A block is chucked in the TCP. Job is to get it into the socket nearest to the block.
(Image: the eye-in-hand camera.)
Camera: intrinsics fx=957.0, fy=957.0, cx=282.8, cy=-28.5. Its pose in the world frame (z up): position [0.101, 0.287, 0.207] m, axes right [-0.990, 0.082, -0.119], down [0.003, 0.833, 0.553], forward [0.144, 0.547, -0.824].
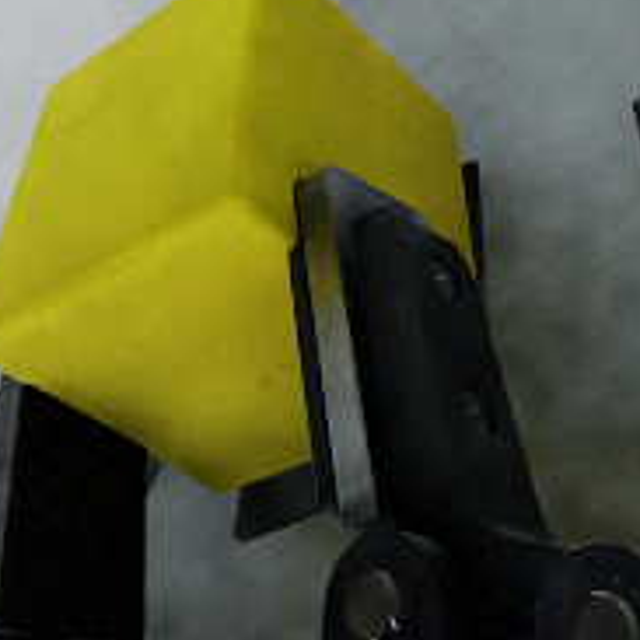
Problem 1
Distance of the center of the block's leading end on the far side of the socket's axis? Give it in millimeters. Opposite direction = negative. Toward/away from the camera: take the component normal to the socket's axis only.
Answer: 0.0

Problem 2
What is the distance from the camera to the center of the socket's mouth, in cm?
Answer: 16.6 cm

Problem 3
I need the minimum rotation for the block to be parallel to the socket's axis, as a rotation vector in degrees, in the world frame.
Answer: [4, 3, 6]

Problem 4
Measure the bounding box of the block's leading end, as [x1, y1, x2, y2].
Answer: [219, 118, 497, 501]

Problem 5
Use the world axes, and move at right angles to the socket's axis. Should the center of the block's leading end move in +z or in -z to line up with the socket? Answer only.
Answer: +z

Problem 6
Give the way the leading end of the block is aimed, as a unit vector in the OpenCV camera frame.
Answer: [0.66, 0.62, 0.43]

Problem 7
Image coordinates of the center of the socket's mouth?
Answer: (361, 341)

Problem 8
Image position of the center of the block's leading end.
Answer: (346, 298)

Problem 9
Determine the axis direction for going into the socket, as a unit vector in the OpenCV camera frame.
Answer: [0.72, 0.62, 0.31]

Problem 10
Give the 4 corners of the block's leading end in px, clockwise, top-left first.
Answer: (245, 231), (458, 118), (497, 398), (219, 501)

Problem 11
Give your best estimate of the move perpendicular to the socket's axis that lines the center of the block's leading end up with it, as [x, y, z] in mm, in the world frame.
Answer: [2.1, 1.9, 2.7]

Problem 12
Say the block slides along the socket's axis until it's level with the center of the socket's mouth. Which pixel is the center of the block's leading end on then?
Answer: (375, 320)

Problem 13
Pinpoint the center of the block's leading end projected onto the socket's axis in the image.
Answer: (332, 320)

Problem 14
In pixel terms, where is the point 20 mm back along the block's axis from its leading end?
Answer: (262, 236)

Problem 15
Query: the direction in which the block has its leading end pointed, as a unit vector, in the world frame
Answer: [-0.59, 0.81, -0.09]

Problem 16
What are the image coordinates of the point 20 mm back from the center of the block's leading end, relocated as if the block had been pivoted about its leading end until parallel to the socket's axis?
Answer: (255, 231)

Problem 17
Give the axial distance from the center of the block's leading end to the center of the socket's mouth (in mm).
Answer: 6.8

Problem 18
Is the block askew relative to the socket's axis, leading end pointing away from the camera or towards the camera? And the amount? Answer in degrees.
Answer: 7.6 degrees away
